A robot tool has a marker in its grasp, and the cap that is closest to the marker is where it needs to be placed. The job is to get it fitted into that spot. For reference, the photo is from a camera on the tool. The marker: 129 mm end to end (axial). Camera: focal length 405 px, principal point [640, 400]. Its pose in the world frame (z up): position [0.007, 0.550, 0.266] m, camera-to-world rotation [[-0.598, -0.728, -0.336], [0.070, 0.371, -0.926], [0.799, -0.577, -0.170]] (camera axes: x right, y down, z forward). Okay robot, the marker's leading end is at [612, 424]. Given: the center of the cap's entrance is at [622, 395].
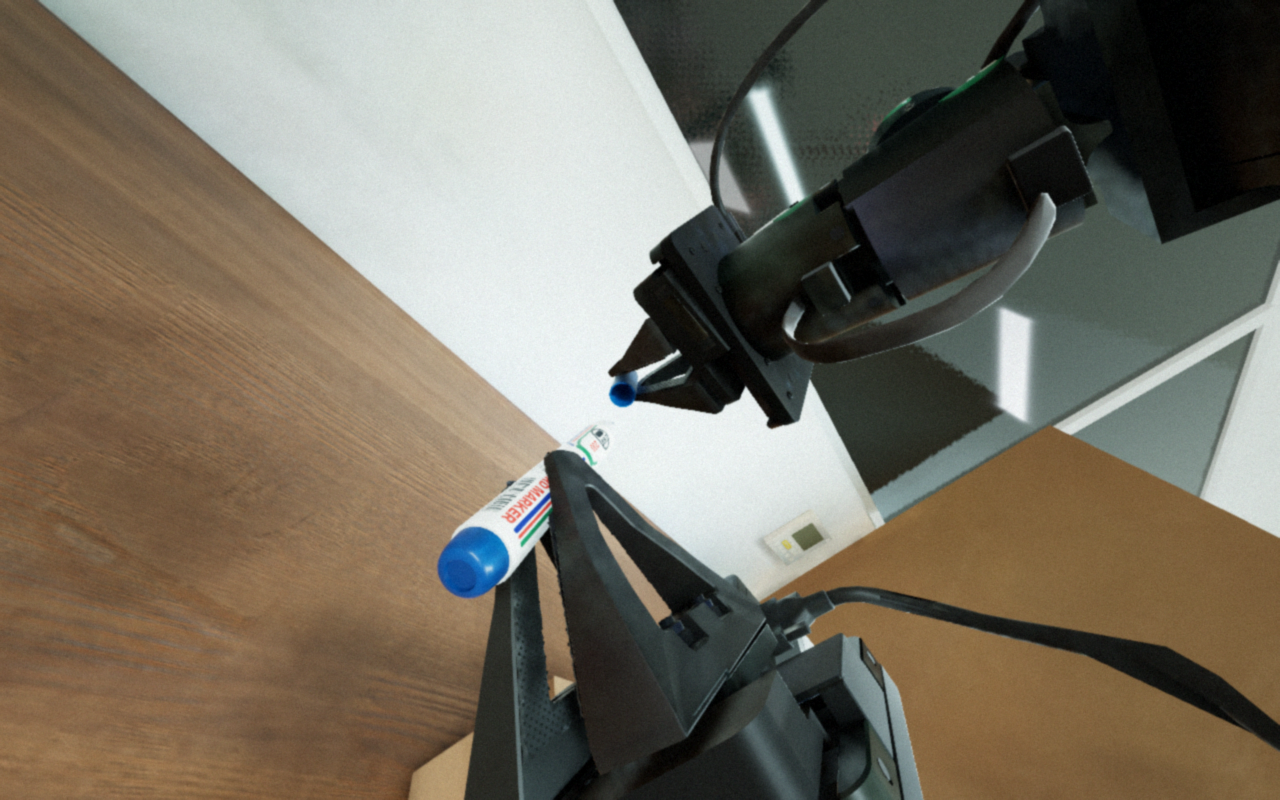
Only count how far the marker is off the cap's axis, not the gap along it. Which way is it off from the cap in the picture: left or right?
Left

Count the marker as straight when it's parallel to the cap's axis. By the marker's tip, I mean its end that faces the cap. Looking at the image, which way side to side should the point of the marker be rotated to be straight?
Left

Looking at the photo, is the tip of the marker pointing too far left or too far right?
It's pointing too far right.

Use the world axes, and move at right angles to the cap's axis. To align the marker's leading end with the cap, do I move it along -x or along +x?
+x

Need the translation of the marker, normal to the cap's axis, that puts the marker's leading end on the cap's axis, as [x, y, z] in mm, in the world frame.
[4.2, 0.0, 6.9]

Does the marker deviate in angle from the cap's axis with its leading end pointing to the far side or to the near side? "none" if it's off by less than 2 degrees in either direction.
Far side

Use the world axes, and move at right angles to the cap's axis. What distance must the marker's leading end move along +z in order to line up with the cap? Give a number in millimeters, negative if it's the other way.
7

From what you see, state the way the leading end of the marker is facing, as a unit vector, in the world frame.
[-0.30, -0.95, 0.09]

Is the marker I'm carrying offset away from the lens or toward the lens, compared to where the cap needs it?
It's offset away from the lens.

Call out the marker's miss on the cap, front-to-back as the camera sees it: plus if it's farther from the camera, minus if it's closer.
+8 mm

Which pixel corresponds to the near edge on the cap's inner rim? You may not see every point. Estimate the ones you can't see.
[625, 384]

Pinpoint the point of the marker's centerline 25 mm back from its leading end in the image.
[598, 437]

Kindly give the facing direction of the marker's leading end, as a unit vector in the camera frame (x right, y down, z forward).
[0.18, -0.19, 0.97]

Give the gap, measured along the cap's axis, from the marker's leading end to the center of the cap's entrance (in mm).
26 mm

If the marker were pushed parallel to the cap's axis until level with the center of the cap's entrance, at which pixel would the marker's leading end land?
[617, 407]

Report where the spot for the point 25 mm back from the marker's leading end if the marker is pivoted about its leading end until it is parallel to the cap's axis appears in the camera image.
[606, 444]
